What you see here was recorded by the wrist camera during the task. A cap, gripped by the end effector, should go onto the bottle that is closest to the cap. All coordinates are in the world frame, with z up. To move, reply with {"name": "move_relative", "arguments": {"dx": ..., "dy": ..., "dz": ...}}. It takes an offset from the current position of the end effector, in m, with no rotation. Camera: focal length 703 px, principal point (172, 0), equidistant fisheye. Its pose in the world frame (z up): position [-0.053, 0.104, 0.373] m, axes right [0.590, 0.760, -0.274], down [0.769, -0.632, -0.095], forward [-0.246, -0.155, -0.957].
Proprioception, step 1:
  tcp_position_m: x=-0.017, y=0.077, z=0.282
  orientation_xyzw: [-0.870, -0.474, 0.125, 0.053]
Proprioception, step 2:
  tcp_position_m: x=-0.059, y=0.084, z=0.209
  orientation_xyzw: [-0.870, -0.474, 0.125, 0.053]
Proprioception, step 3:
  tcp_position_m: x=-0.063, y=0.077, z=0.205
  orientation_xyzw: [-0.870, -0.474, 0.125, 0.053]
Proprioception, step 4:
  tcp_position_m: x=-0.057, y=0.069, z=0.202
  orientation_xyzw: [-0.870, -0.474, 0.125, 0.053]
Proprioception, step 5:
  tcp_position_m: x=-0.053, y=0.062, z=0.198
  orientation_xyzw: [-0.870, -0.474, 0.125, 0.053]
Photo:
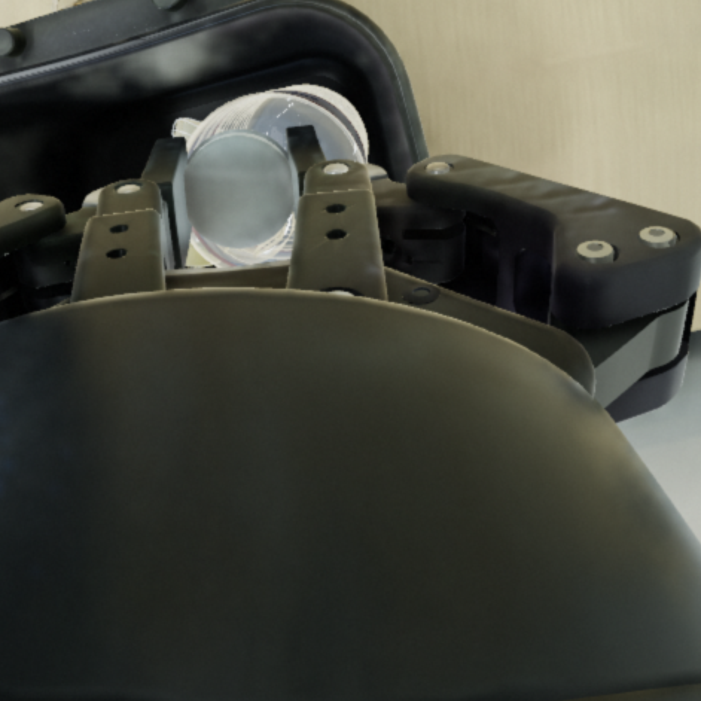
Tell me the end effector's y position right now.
0.062
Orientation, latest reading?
[-0.870, -0.474, 0.125, 0.053]
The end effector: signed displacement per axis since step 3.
x=0.010, y=-0.015, z=-0.007
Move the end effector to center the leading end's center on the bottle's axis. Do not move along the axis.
{"name": "move_relative", "arguments": {"dx": 0.008, "dy": -0.007, "dz": 0.000}}
